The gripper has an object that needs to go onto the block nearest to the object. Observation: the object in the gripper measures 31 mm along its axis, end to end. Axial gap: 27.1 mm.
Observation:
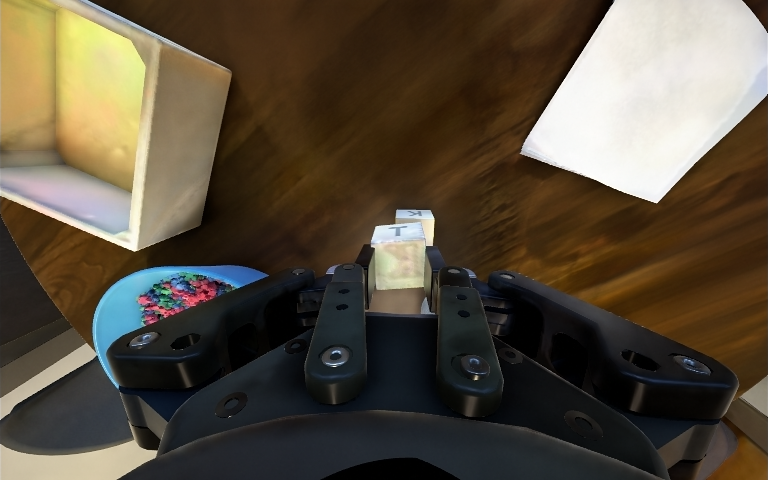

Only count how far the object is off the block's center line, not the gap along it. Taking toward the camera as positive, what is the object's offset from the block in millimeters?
4.2 mm
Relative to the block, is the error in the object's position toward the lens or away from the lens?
Toward the lens
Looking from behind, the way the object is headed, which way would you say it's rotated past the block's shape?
Counterclockwise.
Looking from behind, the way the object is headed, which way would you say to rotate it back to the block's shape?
Clockwise.
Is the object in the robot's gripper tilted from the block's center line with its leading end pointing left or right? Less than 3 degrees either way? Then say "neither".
neither
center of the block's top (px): [414, 236]
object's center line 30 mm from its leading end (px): [400, 264]
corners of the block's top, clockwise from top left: [395, 217], [435, 218], [432, 255], [394, 254]
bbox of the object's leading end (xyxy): [374, 221, 423, 267]
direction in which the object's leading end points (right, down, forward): [0.06, -0.34, 0.94]
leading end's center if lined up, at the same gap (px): [416, 250]
